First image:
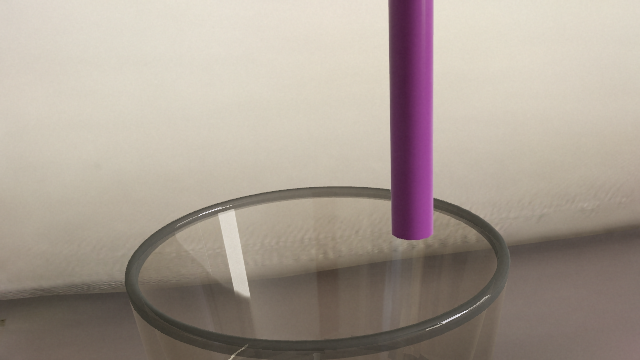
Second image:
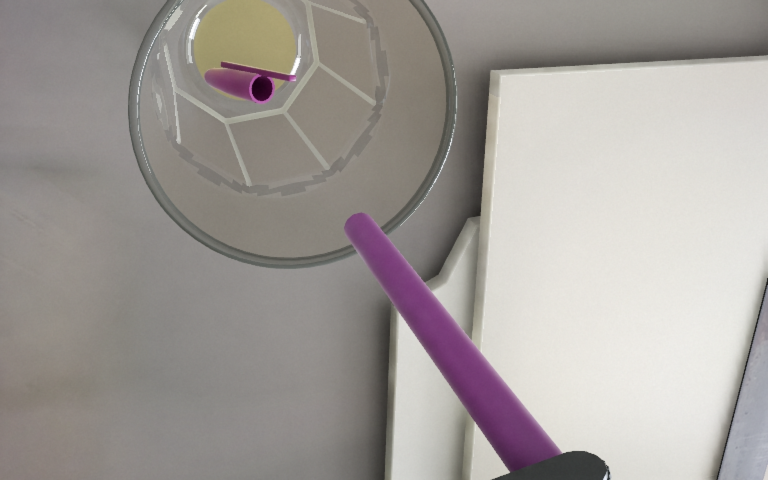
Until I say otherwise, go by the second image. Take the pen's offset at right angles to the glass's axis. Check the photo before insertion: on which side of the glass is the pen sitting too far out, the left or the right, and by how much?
The right, 11.4 mm

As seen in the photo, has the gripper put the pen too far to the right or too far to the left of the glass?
It has put it too far to the right.

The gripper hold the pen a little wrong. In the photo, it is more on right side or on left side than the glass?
Right side

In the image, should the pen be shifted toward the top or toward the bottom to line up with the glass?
Toward the top

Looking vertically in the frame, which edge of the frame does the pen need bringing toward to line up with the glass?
The top edge

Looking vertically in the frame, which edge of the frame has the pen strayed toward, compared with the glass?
The bottom edge
